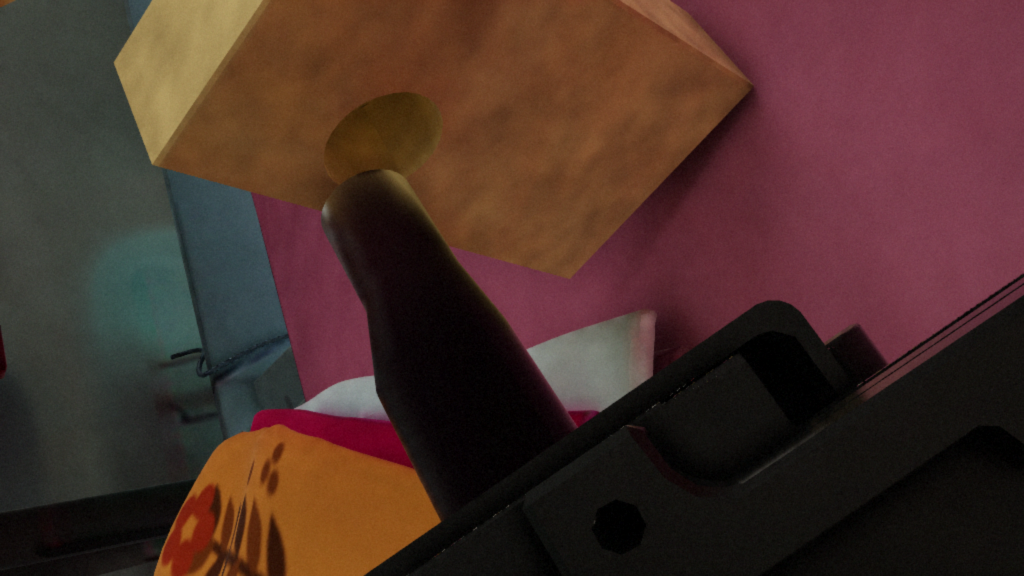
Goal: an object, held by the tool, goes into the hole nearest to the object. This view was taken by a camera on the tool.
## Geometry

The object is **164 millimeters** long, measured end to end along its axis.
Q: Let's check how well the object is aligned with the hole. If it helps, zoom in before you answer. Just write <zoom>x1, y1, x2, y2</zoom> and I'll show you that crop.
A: <zoom>90, 0, 630, 540</zoom>
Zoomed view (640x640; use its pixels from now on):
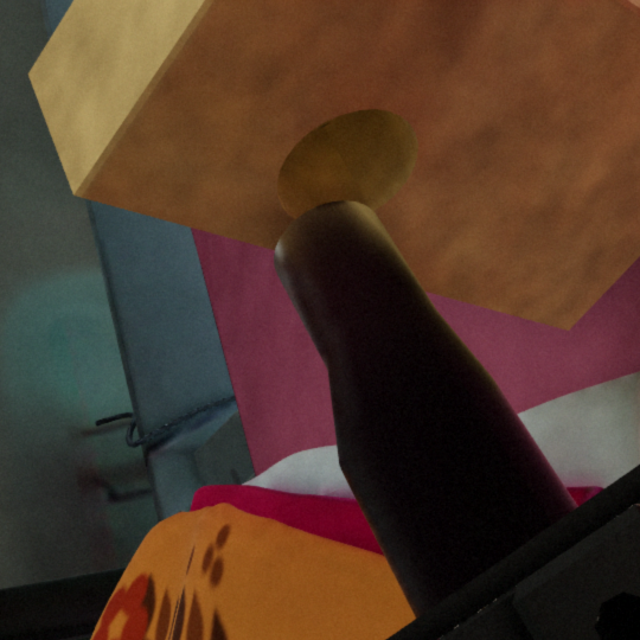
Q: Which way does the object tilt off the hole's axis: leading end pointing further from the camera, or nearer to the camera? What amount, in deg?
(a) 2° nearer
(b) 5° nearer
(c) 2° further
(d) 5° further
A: d
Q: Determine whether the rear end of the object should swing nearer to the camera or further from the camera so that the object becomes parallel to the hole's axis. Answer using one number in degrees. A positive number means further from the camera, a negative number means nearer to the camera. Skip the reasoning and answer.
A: 5
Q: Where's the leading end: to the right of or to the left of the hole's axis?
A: Left
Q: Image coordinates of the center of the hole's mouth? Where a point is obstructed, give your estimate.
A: [348, 169]
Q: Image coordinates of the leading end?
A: [326, 243]
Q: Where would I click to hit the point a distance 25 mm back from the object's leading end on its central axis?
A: [386, 355]
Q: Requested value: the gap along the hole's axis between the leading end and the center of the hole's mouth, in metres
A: 0.0113
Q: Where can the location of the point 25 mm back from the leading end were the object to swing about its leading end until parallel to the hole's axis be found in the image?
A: [389, 363]
